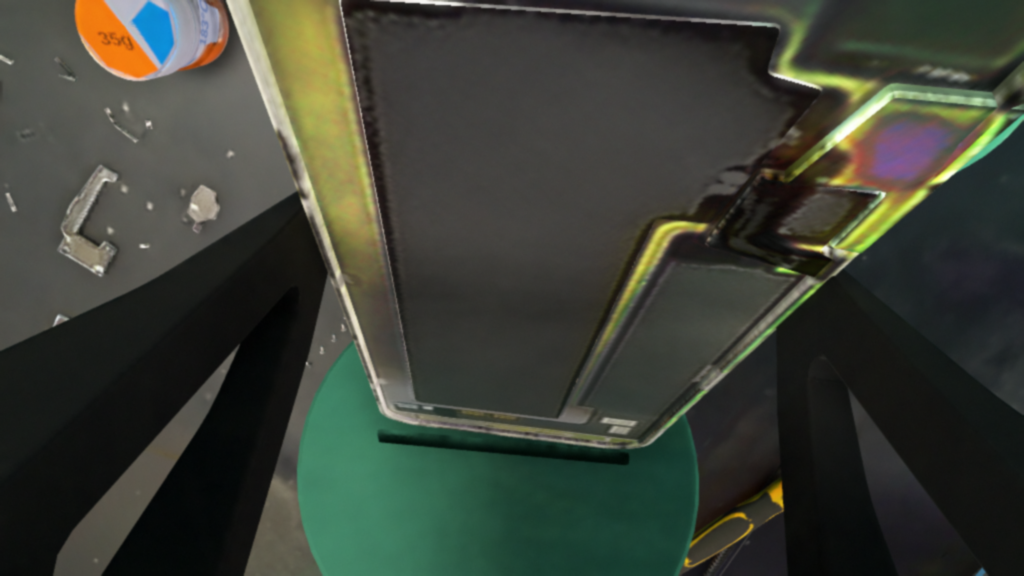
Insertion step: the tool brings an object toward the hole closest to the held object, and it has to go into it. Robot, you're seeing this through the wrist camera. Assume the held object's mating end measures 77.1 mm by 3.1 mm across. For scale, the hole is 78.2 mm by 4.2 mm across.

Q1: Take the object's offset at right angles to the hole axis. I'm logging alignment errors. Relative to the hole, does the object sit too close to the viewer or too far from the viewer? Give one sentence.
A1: It sits too far from the viewer.
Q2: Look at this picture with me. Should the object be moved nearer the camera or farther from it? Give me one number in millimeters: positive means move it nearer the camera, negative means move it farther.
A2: +0.7 mm
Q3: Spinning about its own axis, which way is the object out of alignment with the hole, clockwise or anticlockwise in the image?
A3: It's out clockwise.
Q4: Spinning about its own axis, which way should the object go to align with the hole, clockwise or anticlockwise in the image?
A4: It should go anticlockwise.
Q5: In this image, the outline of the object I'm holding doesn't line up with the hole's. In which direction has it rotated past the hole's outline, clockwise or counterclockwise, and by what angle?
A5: Clockwise, 2°.
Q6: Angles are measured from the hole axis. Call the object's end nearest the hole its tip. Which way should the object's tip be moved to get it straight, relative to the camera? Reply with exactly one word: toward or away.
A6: toward
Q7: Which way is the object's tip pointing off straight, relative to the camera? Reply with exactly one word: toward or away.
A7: away
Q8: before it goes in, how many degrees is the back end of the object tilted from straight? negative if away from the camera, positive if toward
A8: +6°
